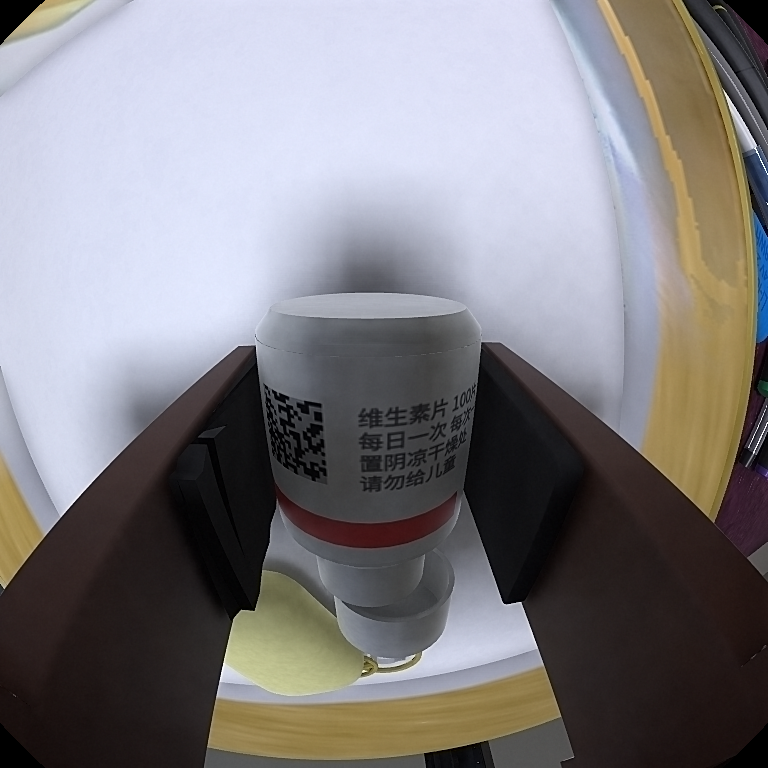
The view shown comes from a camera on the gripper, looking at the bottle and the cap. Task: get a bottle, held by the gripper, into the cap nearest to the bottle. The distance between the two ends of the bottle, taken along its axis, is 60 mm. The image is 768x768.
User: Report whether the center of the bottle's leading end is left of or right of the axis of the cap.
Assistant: Left
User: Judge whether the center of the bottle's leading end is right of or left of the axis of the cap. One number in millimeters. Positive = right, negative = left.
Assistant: -5.5
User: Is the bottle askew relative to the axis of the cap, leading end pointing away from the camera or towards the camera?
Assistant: Away
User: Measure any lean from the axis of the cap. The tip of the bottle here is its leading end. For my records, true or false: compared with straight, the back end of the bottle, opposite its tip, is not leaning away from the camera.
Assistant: True
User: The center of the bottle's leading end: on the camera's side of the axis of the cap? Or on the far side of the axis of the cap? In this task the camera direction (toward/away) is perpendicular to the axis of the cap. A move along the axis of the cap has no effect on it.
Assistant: Camera's side
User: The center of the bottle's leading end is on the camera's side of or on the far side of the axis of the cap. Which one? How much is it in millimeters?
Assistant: 1.2 mm to the camera's side
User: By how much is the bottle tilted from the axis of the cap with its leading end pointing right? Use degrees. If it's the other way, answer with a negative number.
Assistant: 0
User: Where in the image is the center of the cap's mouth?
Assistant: (393, 574)
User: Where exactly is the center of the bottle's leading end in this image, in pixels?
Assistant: (370, 565)
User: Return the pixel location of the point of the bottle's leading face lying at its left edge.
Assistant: (319, 563)
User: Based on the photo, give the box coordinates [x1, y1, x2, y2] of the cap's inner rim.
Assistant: [337, 539, 449, 617]
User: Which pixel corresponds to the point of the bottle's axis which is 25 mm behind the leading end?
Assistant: (369, 483)
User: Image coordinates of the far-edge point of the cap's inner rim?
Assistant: (392, 539)
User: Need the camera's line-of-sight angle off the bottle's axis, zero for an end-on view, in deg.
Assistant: 40
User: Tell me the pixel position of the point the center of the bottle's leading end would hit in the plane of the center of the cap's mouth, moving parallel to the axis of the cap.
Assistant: (371, 577)
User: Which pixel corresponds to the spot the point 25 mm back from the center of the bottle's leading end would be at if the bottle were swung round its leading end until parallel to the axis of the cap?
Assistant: (369, 478)
